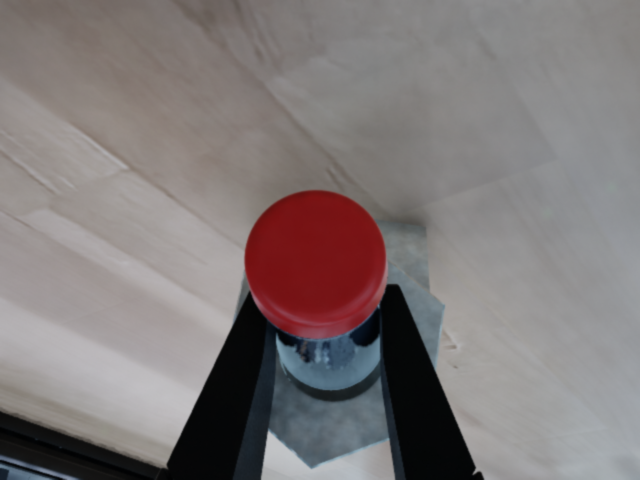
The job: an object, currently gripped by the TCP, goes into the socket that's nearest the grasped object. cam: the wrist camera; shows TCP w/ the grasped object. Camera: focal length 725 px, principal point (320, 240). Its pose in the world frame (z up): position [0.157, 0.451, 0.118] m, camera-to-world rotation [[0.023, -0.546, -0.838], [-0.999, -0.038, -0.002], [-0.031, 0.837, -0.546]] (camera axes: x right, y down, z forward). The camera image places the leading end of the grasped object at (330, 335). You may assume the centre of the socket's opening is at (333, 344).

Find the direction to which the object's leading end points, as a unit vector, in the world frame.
[-0.96, -0.06, -0.28]
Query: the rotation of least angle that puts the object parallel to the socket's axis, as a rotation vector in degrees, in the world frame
[0, -1, -1]
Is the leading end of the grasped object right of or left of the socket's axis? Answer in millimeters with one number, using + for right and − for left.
-0.3
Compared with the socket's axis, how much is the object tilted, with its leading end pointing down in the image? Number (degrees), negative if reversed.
1
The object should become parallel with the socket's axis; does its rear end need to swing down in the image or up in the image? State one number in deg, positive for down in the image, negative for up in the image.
1
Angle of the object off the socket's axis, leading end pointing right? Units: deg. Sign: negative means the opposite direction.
1
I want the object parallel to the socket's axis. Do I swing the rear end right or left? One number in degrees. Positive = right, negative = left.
1
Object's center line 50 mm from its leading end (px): (319, 278)
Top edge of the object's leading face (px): (330, 283)
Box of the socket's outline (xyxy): [278, 290, 388, 401]
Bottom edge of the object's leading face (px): (331, 390)
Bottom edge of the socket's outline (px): (333, 401)
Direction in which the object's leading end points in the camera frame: [0.05, 0.29, 0.96]
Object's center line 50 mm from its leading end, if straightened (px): (325, 286)
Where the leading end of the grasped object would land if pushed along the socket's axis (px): (331, 345)
